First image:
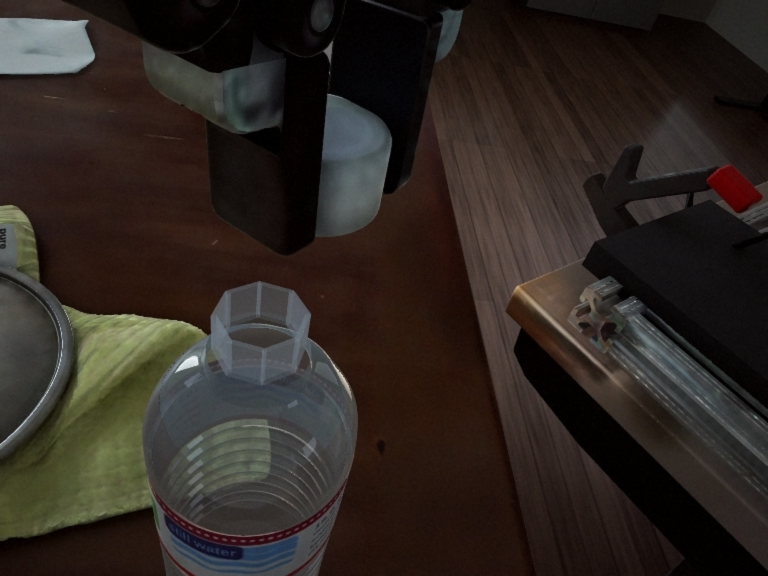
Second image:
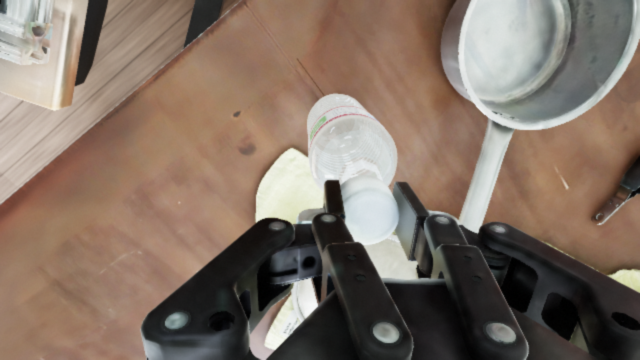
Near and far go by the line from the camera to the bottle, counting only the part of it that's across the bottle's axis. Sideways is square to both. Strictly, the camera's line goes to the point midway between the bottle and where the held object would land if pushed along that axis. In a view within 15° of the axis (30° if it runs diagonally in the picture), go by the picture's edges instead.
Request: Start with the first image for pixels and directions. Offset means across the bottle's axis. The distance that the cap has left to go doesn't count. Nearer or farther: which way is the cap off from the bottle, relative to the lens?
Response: Farther
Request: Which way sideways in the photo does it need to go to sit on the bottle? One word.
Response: left
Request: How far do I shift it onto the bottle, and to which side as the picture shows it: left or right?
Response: 9 mm to the left
